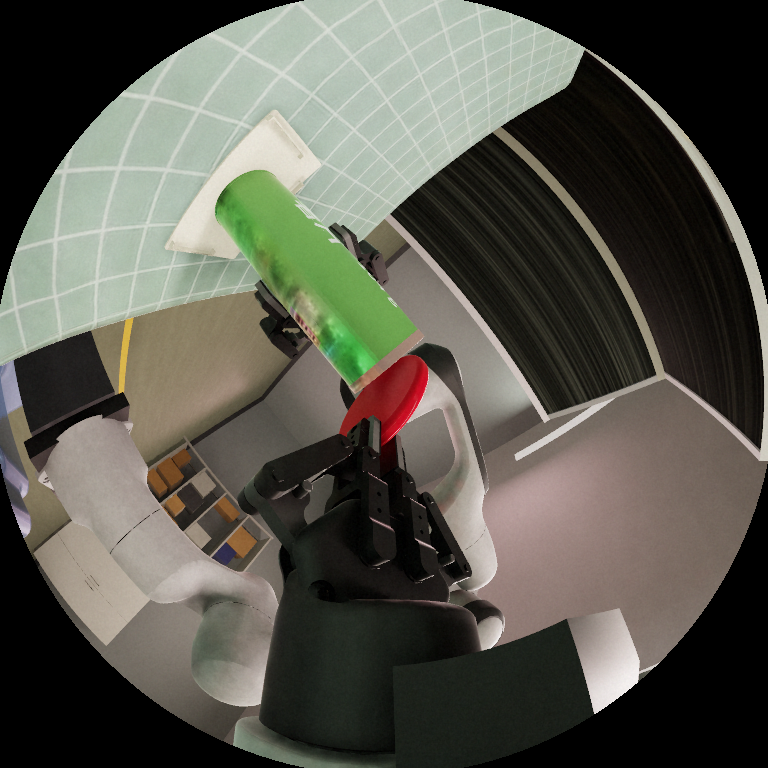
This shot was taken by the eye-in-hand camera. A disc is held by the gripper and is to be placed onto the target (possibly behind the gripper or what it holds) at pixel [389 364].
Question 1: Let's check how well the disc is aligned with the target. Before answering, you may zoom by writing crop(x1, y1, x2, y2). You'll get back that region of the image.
crop(290, 300, 500, 510)
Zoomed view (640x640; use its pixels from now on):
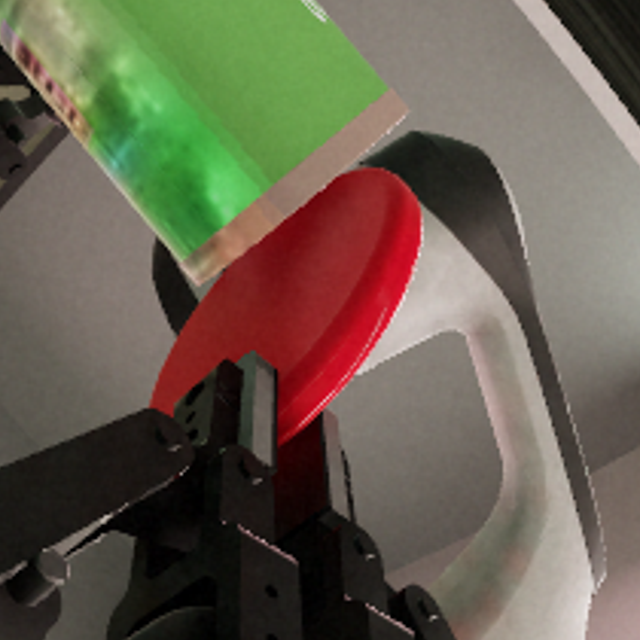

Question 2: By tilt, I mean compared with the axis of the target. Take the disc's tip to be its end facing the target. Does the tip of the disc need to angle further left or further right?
Further right

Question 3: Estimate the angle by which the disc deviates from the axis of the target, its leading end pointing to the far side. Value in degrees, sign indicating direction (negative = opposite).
-14

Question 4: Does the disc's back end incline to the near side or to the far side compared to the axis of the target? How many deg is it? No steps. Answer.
Far side, 14°
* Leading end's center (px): [259, 302]
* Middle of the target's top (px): [302, 197]
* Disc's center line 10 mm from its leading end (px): [286, 324]
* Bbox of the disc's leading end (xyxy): [143, 164, 393, 455]
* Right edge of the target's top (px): [407, 110]
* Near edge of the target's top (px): [314, 195]
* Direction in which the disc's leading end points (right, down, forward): [-0.72, -0.62, -0.32]
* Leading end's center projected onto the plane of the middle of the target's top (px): [224, 260]
